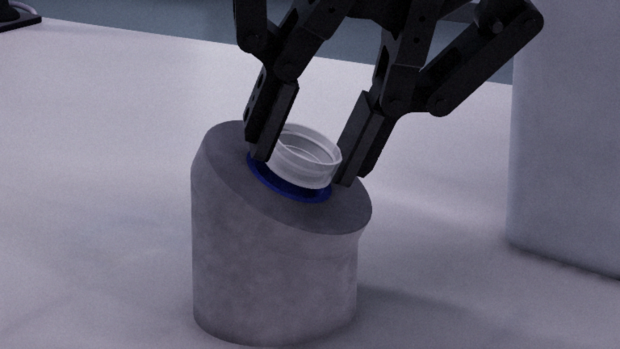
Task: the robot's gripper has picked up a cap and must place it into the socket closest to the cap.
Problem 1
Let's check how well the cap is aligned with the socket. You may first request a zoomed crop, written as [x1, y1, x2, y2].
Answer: [210, 90, 370, 250]
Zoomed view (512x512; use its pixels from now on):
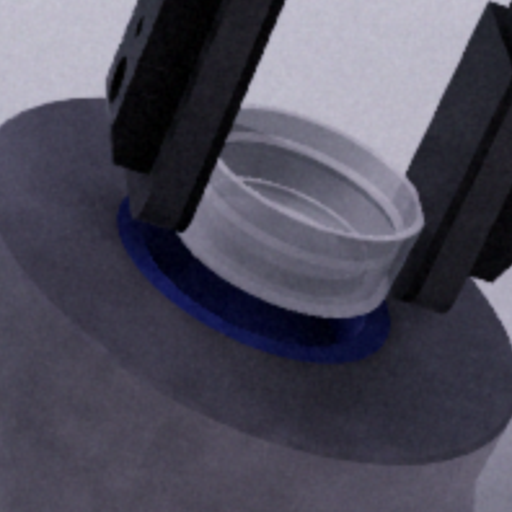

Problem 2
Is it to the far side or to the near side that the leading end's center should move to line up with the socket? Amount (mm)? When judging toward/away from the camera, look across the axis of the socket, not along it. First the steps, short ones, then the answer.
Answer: Leading end at (276, 251), socket at (254, 269)
Gap along the axis ≈ 2.4 mm
Pushed straight in, it lands at (268, 266)
Its miss has a component of 9.1 px to the far side
Scale that way ≈ 3.51 px/mm
Offset = 9.1 / 3.51 = 2.6 mm
Answer: Near side, 2.6 mm
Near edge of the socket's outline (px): (227, 321)
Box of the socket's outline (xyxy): [142, 195, 365, 345]
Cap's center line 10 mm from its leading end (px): (305, 189)
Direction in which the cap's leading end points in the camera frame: [-0.39, 0.82, 0.43]
